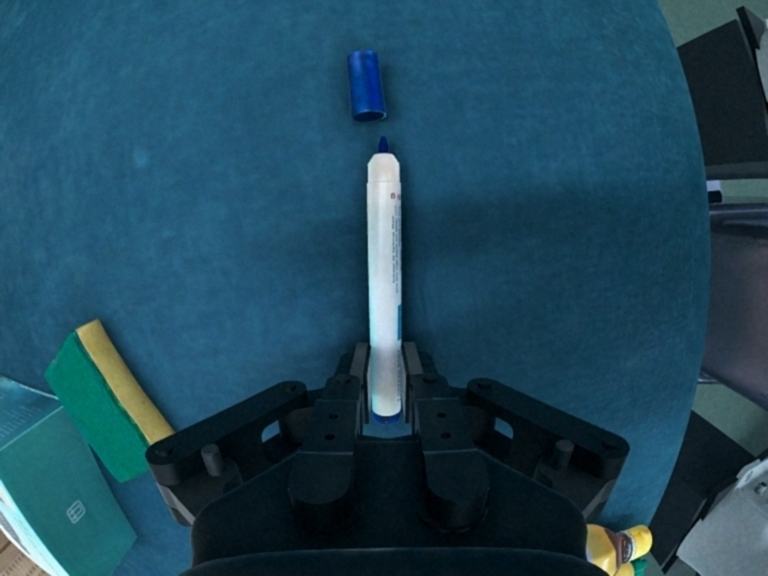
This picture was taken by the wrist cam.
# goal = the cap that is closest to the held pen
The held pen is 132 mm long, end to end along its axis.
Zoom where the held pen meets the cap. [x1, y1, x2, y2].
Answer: [350, 90, 460, 200]
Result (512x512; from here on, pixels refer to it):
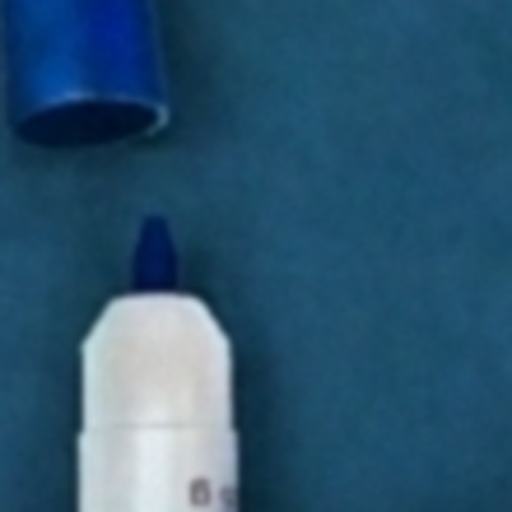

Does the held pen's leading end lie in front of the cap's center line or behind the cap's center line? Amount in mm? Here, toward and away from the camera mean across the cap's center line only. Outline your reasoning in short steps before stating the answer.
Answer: Leading end at [154, 218], cap at [87, 124]
Gap along the axis ≈ 10.0 mm
Pushed straight in, it lands at [143, 117]
Its miss has a component of 1.6 px toward the viewer
Scale that way ≈ 3.25 px/mm
Offset = 1.6 / 3.25 = 0.5 mm
=> 0.5 mm in front

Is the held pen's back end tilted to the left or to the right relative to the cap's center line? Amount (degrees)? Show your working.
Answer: Leading end at [154, 218]
20 mm back along its center line: [157, 431]
If it were straight, that would be at [178, 430]
The difference has a component of 20.9 px to the left
At about 11.13 px/mm, that's 20.9 / 11.13 = 1.9 mm
Its back end leans asin(1.9 / 20) = 5° that way, so its leading end points to the right
=> 5 deg left

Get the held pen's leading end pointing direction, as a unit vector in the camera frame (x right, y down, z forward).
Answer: [-0.01, -0.98, -0.21]
